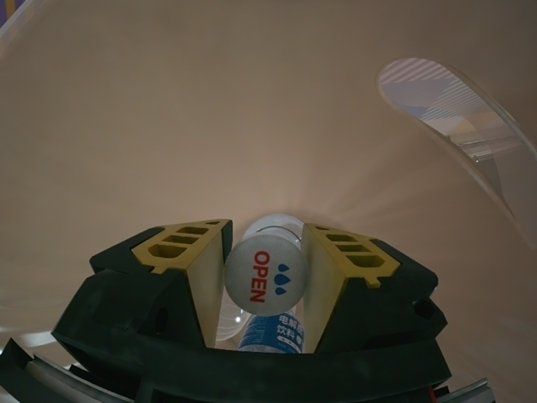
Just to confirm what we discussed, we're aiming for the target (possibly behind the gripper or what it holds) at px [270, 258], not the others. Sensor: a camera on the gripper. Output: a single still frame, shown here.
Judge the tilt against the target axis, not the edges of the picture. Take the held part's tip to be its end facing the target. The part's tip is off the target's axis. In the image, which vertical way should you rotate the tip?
Down

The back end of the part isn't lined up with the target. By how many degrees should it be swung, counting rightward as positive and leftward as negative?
-10°

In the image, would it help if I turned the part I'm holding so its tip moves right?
Yes

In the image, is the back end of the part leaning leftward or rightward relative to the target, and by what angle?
Rightward, 10°

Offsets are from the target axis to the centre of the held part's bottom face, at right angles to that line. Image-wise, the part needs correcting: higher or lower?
Higher

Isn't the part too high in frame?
No
